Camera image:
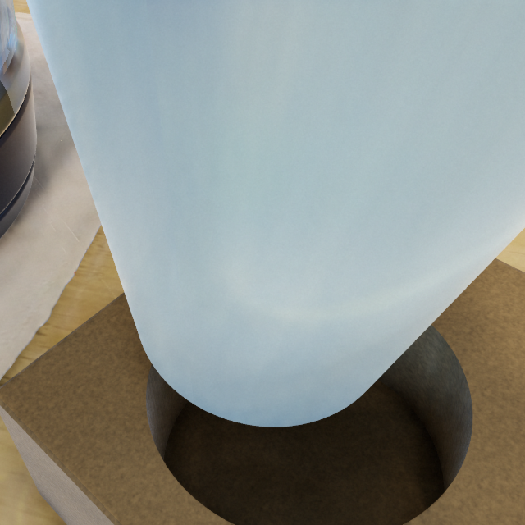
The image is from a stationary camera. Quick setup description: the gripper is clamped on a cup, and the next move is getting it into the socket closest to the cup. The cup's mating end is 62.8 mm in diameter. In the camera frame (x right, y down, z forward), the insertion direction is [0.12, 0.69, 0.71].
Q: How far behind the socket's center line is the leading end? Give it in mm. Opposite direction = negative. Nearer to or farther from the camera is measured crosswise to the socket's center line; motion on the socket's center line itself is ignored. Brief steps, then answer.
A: Leading end at (262, 308), socket at (302, 387)
Gap along the axis ≈ 11.8 mm
Pushed straight in, it lands at (262, 342)
Its miss has a component of 43.3 px away from the viewer
Scale that way ≈ 3.74 px/mm
Offset = 43.3 / 3.74 = 11.6 mm
Final answer: 11.6
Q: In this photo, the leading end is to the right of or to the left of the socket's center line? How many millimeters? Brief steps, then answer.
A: Leading end at (262, 308), socket at (302, 387)
Gap along the axis ≈ 11.8 mm
Pushed straight in, it lands at (262, 342)
Its miss has a component of 40.5 px to the left
Scale that way ≈ 4.64 px/mm
Offset = 40.5 / 4.64 = 8.7 mm
Final answer: 8.7 mm left
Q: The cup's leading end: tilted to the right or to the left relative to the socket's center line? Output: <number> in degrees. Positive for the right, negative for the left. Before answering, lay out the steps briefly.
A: Leading end at (262, 308)
50 mm back along its center line: (297, 140)
If it were straight, that would be at (258, 111)
The difference has a component of 39.4 px to the right
At about 6.33 px/mm, that's 39.4 / 6.33 = 6.2 mm
Its back end leans asin(6.2 / 50) = 7° that way, so its leading end points to the left
Final answer: -7
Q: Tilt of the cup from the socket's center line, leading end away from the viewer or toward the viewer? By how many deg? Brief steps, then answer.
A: If it were straight, the cup would be seen about 40° from end-on
It's seen about 33° from end-on
Its back end leans 40 - 33 = 7° toward the viewer, so its leading end points away from the viewer
Final answer: 7° away
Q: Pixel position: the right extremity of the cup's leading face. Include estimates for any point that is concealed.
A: (391, 320)
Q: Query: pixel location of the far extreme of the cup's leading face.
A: (267, 210)
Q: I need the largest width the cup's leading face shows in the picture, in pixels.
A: 259
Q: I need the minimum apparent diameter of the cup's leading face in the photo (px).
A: 216
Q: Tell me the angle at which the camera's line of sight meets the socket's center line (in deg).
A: 34
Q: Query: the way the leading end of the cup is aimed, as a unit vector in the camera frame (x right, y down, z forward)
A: [0.01, 0.58, 0.81]
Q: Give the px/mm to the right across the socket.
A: 4.8
